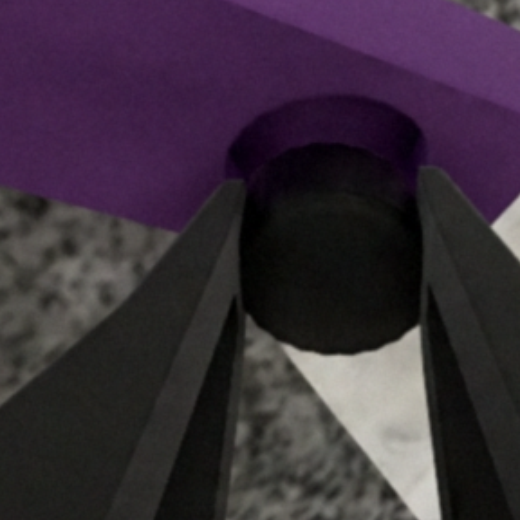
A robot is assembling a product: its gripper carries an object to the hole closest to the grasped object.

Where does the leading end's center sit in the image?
(330, 218)
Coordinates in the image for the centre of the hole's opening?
(328, 170)
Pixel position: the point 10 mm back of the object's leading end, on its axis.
(331, 265)
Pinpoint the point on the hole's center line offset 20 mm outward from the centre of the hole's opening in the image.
(343, 285)
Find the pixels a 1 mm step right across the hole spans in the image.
6.6
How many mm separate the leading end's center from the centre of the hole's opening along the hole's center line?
7.7 mm
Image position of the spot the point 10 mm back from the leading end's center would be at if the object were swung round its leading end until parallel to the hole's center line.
(338, 278)
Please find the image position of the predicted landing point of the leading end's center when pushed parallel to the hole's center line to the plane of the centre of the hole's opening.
(325, 177)
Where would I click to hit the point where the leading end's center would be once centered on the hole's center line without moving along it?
(334, 210)
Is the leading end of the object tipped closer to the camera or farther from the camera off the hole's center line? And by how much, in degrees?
Farther, 14 degrees
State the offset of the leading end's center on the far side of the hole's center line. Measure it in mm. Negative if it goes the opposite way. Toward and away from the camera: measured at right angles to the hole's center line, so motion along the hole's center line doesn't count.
1.5
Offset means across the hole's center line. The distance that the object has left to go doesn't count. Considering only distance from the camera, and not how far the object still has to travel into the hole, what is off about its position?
It is too far from the camera
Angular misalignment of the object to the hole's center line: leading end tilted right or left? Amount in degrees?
Right, 4 degrees
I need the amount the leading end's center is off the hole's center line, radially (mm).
1.6 mm
